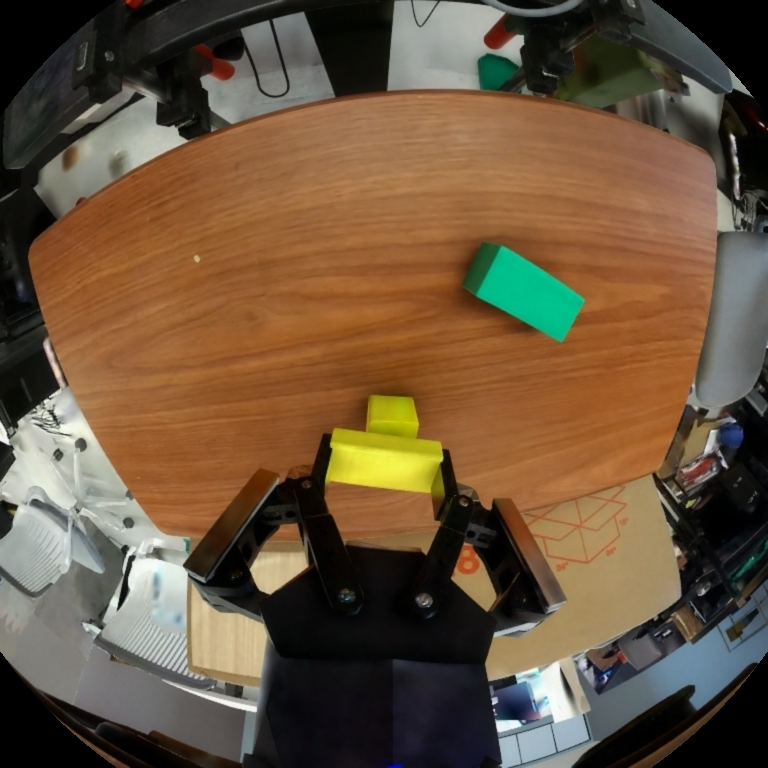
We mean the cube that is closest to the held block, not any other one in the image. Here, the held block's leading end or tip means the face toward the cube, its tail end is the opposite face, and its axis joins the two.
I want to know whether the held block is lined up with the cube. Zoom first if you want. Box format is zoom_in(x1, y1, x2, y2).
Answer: zoom_in(300, 380, 480, 560)
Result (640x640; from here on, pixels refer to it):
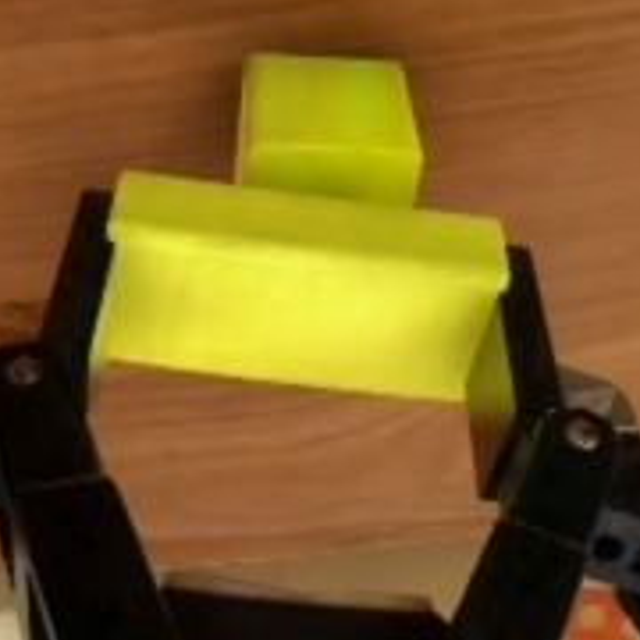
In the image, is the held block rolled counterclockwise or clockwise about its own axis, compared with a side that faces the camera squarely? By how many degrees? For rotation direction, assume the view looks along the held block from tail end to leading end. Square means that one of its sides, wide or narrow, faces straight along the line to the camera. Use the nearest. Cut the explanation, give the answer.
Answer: clockwise, 7°
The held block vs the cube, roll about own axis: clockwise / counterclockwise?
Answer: clockwise
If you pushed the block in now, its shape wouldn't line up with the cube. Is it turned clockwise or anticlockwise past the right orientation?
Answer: It's turned clockwise past it.
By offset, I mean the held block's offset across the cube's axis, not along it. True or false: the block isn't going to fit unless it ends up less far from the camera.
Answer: True
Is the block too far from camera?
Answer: Yes
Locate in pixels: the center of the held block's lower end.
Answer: (299, 260)
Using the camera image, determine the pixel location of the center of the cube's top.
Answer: (326, 220)
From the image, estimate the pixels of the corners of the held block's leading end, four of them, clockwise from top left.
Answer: (120, 164), (501, 215), (459, 342), (111, 298)
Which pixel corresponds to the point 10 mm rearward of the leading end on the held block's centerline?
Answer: (297, 302)
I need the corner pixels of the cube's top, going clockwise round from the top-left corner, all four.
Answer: (243, 144), (425, 152), (401, 288), (233, 282)
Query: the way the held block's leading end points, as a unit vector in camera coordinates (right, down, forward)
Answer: [0.03, -0.48, 0.88]
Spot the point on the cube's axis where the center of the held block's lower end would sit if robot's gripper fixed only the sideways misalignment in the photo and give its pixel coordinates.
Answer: (328, 247)
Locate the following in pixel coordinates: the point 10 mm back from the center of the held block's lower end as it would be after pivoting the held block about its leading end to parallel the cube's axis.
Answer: (301, 301)
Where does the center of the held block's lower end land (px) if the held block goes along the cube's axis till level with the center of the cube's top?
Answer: (298, 233)
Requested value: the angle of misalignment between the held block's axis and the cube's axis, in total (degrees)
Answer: 4°
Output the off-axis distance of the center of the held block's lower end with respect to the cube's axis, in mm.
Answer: 5.4 mm
